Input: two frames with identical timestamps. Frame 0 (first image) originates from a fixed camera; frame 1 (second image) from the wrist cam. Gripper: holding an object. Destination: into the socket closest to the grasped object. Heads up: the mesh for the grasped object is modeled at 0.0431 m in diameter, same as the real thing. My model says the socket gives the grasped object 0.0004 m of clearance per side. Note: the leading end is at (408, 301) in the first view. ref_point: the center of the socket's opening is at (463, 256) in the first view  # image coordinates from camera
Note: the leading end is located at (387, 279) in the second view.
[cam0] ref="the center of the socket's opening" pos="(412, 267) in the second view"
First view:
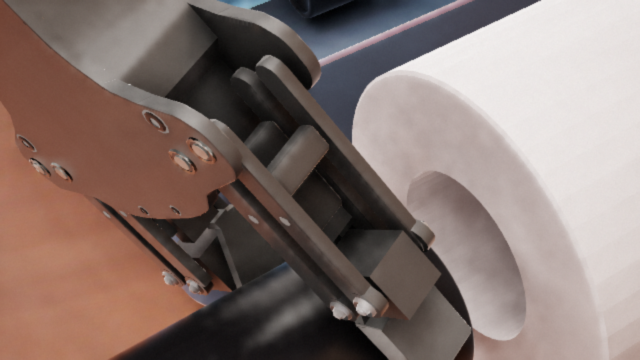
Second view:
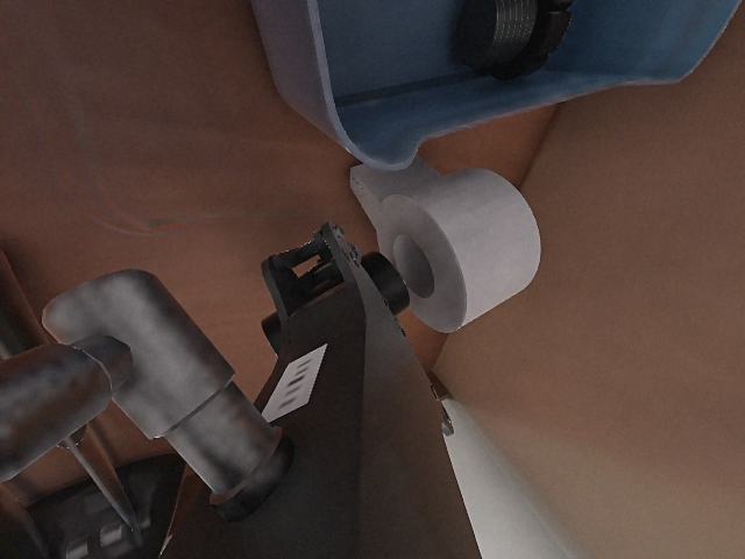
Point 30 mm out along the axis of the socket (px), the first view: (357, 314)
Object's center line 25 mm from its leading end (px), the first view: (322, 351)
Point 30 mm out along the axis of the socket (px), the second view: (371, 287)
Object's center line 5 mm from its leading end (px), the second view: (381, 283)
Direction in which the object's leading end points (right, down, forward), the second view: [0.80, -0.52, 0.30]
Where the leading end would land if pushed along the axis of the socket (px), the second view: (410, 268)
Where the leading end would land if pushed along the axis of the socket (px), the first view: (469, 267)
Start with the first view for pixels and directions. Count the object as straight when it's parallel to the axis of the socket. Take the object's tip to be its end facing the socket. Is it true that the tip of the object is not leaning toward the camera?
Yes
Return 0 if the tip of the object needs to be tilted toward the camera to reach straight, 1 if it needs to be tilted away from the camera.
0
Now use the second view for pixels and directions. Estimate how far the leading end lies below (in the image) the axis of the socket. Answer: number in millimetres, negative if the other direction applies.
+0.3
